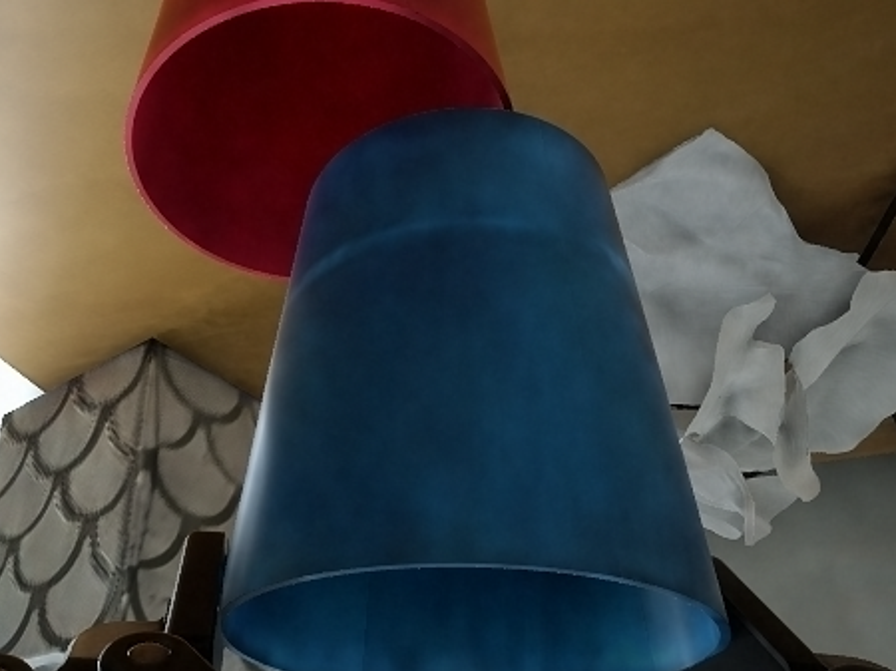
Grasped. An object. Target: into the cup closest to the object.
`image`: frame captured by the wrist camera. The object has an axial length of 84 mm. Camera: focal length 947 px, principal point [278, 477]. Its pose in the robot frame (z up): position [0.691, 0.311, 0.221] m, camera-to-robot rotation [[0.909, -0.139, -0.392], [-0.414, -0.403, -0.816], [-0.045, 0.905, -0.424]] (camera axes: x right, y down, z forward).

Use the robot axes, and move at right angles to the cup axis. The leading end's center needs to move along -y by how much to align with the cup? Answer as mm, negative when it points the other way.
-10.1
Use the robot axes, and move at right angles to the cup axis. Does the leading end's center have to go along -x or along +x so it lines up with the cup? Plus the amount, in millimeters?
24.0 mm -x
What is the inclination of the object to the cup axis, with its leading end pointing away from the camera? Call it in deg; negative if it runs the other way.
-1
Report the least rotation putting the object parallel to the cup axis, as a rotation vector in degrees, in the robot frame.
[0, 1, 0]
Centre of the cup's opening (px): [318, 164]
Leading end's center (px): [453, 218]
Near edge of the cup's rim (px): [304, 0]
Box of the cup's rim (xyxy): [132, 2, 509, 278]
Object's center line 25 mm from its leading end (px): [454, 328]
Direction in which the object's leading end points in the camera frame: [0.06, -0.91, 0.41]
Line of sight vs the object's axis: 50°
